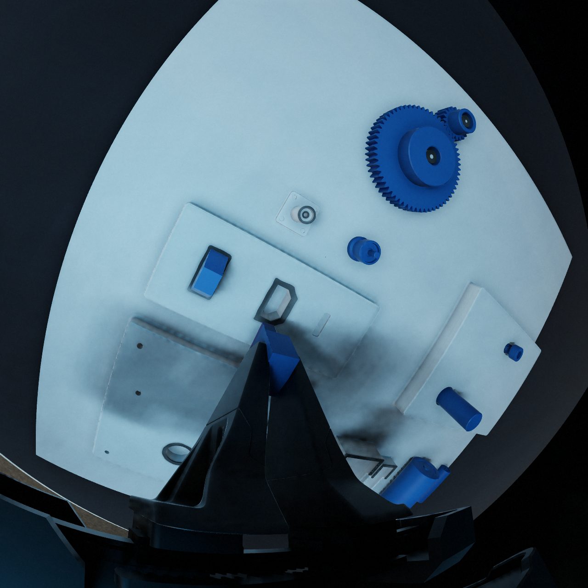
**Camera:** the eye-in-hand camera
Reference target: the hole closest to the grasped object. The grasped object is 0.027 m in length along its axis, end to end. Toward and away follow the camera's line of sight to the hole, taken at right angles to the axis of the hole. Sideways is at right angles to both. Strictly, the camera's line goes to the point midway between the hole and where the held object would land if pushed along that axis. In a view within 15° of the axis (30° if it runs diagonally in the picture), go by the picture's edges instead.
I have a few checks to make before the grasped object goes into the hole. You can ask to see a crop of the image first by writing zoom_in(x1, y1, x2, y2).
zoom_in(200, 250, 330, 380)
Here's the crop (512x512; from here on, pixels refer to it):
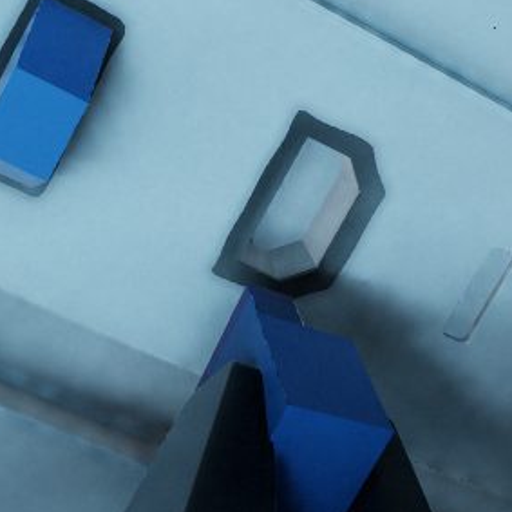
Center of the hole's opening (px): (306, 216)
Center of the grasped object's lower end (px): (248, 349)
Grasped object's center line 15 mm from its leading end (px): (273, 427)
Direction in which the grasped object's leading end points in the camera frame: [-0.26, -0.43, 0.86]
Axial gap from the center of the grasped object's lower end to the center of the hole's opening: 0.014 m
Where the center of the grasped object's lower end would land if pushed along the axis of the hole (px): (233, 303)
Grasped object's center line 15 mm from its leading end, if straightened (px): (268, 408)
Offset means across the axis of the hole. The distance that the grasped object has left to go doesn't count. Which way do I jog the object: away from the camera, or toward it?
toward
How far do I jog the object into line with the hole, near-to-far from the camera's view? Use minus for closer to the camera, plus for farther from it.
-7 mm
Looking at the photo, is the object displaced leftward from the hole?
Yes
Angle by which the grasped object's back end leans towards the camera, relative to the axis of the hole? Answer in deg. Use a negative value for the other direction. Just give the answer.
-9.3
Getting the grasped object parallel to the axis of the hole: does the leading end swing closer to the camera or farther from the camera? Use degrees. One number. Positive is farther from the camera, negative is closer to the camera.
9.3
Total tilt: 9.4°
